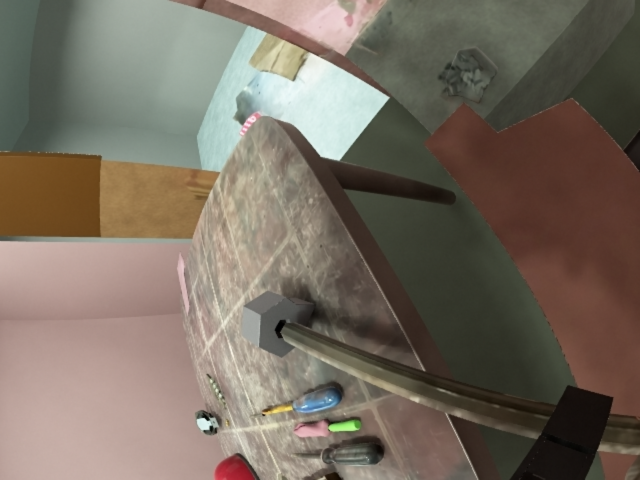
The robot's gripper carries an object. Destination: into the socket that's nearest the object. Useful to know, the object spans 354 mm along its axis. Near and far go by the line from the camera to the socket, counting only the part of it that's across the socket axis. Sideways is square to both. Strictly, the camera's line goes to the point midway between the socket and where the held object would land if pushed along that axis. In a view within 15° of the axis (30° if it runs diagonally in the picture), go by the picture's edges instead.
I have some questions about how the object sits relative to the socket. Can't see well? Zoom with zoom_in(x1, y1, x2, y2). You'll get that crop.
zoom_in(260, 270, 360, 370)
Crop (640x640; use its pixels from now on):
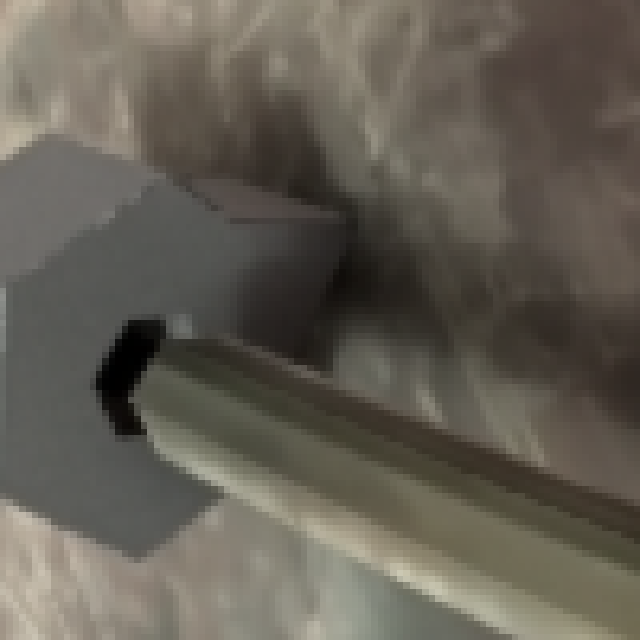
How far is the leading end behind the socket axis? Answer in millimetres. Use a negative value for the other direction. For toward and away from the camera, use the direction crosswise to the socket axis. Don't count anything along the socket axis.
-1.7
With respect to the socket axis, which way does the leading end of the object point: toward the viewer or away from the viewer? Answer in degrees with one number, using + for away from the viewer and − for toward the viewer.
-1
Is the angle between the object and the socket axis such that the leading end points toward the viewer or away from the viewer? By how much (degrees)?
toward, 1°
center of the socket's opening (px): x=152, y=376
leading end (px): x=182, y=389
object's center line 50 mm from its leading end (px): x=395, y=490
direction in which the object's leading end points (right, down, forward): [-0.67, -0.04, 0.74]
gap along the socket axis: 10.4 mm
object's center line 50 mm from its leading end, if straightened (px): x=391, y=489
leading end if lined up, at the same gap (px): x=189, y=394
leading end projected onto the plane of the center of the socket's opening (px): x=146, y=371
